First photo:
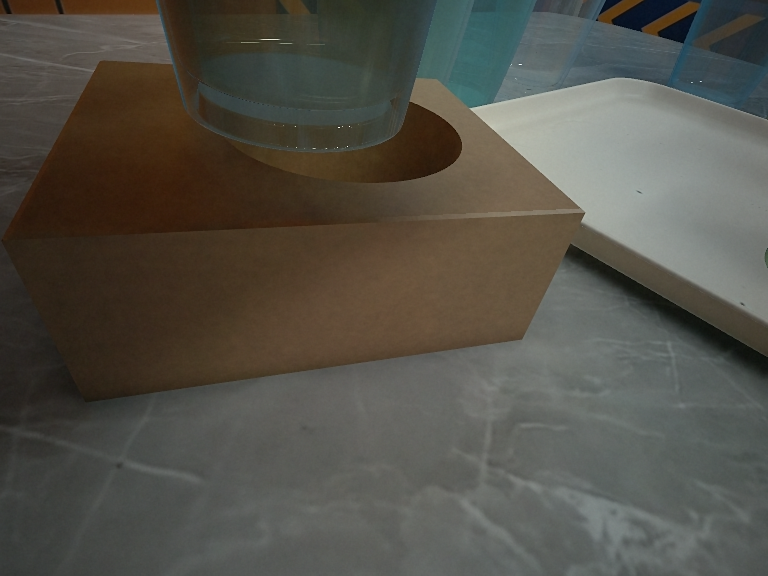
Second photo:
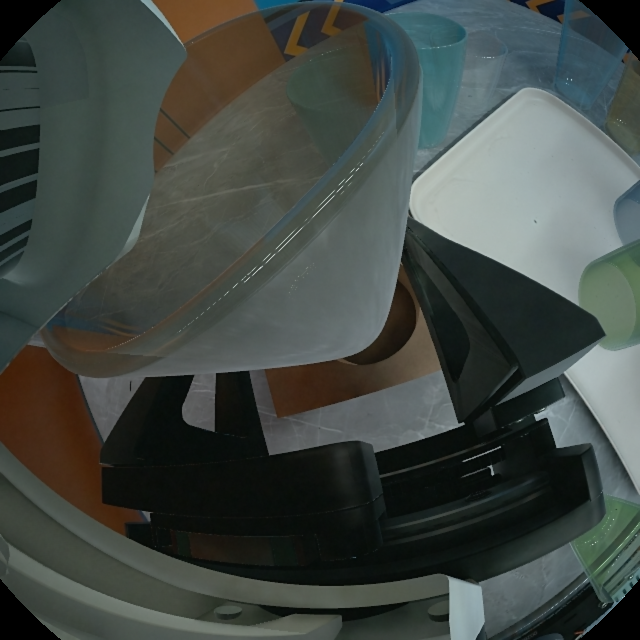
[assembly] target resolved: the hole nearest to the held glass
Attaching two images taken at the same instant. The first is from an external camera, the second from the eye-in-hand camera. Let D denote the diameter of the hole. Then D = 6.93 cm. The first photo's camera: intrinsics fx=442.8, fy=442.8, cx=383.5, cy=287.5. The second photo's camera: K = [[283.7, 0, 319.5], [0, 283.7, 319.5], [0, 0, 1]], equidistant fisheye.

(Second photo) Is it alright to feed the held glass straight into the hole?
No. Shift the held glass 0.013 m to the right and 0.001 m toward the top of the picture. Then slide it straight in.
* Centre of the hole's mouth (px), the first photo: (344, 124)
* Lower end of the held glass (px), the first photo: (298, 110)
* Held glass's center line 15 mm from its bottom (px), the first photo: (299, 51)
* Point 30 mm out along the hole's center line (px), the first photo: (353, 3)
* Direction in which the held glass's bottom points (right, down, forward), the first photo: [-0.14, 0.76, 0.63]
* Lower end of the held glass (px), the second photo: (337, 306)
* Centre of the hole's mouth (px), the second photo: (360, 305)
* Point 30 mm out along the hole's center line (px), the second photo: (351, 291)
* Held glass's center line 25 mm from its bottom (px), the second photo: (326, 294)
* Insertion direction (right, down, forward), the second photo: [0.28, 0.17, 0.95]
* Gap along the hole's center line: 0.002 m
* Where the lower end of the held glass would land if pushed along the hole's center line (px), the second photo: (338, 307)
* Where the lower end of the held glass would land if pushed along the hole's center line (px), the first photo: (298, 118)
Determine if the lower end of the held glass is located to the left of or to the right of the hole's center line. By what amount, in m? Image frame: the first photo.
0.013 m left
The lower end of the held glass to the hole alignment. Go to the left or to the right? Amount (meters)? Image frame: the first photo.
0.013 m right
